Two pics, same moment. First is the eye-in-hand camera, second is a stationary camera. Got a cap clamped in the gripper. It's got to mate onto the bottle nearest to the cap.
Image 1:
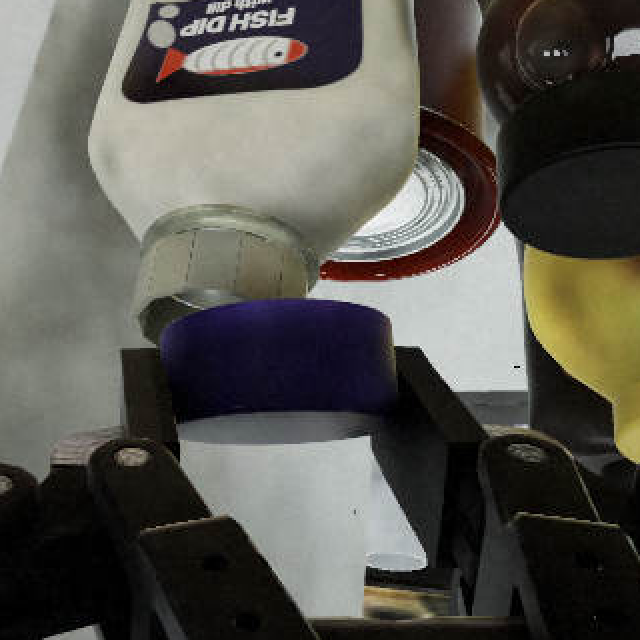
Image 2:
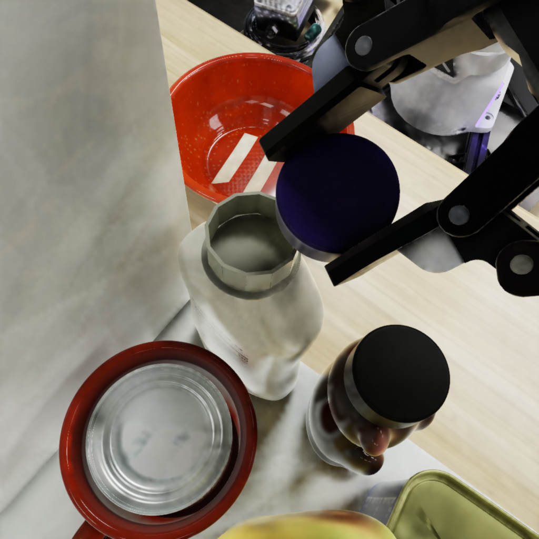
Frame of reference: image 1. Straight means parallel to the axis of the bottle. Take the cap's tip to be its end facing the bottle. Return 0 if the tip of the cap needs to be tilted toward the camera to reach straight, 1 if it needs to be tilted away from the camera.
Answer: 1

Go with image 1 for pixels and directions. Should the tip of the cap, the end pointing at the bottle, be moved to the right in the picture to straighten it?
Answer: Yes

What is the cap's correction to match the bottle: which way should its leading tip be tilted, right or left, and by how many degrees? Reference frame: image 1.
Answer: Right, 10.7 degrees

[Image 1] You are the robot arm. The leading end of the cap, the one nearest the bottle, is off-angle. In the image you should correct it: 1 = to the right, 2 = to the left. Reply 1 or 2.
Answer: 1

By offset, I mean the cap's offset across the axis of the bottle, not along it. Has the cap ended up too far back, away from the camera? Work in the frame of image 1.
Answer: No

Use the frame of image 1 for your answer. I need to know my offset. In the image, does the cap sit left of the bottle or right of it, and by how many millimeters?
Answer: Right of it, 10 mm

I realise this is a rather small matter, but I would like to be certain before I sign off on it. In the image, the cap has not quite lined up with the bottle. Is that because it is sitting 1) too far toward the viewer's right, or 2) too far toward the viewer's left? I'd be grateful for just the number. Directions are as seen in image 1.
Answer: 1
